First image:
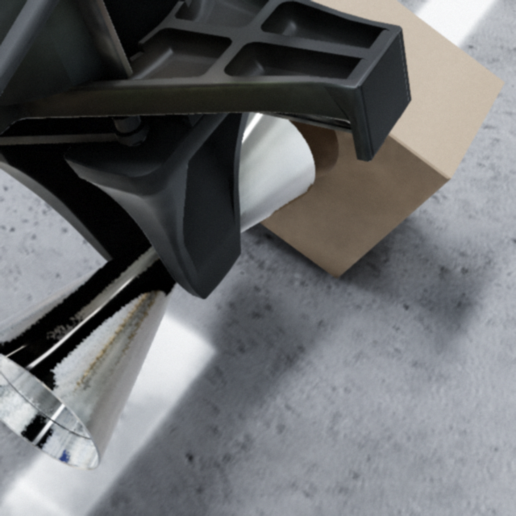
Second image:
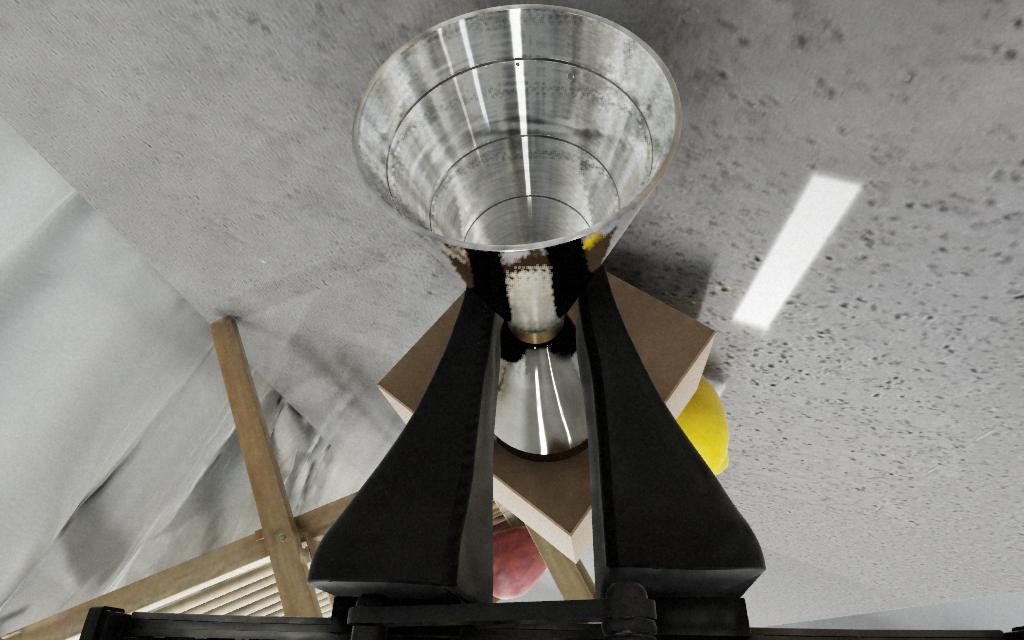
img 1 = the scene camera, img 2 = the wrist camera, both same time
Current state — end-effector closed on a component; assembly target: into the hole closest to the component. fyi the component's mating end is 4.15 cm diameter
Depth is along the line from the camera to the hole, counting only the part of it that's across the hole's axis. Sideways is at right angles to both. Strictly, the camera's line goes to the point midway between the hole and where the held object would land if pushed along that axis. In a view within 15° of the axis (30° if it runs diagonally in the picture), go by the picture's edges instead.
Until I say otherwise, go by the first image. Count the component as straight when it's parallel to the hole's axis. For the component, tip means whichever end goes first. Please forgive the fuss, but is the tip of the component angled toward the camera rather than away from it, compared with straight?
No

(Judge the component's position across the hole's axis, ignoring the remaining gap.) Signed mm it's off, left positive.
1 mm

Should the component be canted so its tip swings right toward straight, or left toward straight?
Left

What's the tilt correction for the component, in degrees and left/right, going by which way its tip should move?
4° left

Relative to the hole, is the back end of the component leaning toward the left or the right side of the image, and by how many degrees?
Toward the left side, 4 degrees

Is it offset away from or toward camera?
Toward

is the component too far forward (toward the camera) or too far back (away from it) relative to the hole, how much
too far forward, 2 mm

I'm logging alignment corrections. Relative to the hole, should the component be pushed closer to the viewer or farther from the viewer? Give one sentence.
It should be pushed farther from the viewer.
